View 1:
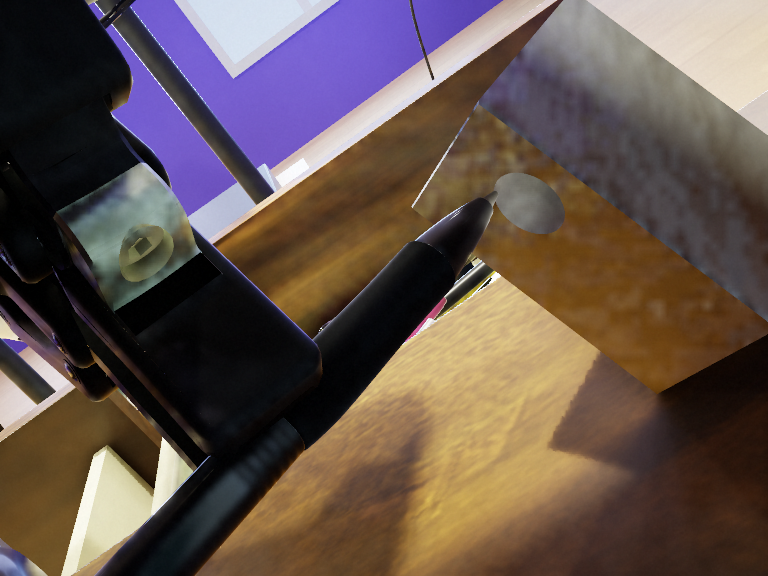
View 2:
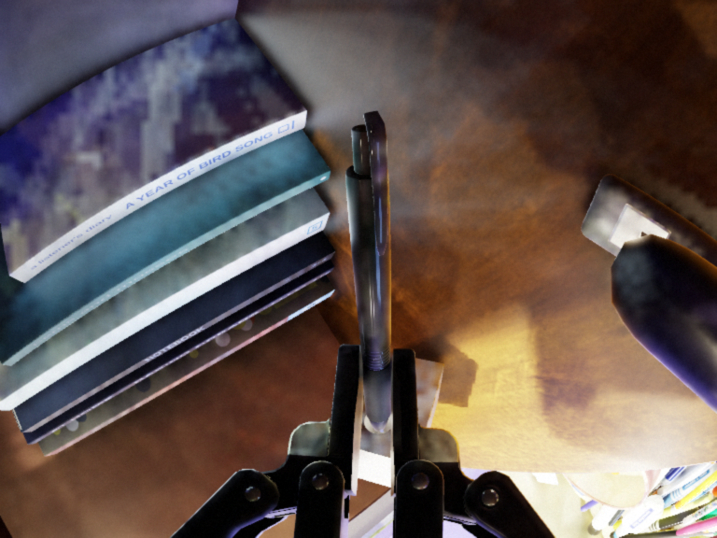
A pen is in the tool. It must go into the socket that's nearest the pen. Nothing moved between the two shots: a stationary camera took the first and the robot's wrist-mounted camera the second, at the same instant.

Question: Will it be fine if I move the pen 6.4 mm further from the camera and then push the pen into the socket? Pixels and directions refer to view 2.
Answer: Not yet. Tilt the pen's rear end 4.6° further from the camera, pivoting on its leading end. Then make that move, and push it straight in.
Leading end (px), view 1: (496, 192)
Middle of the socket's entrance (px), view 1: (528, 204)
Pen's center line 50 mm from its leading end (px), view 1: (326, 378)
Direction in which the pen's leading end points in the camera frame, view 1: [0.60, -0.64, 0.48]
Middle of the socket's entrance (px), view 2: (378, 421)
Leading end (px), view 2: (379, 431)
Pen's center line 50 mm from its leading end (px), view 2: (377, 376)
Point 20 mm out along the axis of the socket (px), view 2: (378, 399)
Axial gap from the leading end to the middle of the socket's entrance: 0.6 mm
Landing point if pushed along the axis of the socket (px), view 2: (379, 432)
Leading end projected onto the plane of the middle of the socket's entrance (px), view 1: (497, 190)

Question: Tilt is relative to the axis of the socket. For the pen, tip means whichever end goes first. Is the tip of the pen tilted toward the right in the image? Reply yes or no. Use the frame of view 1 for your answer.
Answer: yes
